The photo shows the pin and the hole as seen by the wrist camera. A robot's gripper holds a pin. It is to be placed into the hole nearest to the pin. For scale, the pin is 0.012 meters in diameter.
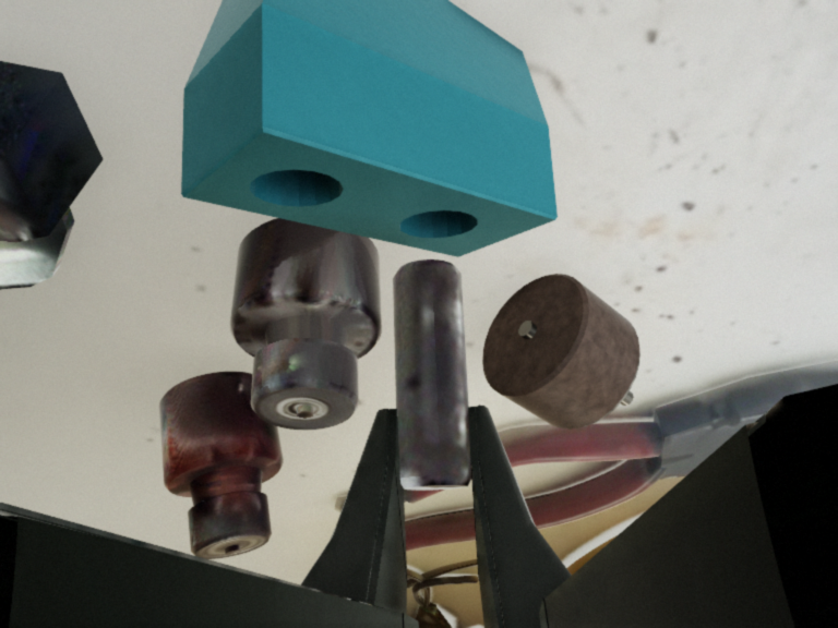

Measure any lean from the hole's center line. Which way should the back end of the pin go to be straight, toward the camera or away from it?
Away from the camera, by 5°.
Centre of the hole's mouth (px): x=438, y=225
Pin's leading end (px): x=427, y=270
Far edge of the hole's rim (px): x=438, y=237
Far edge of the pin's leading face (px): x=428, y=282
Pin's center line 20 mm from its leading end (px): x=431, y=380
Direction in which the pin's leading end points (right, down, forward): [-0.04, -0.95, 0.31]
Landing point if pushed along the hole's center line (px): x=424, y=226
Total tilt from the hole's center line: 5°
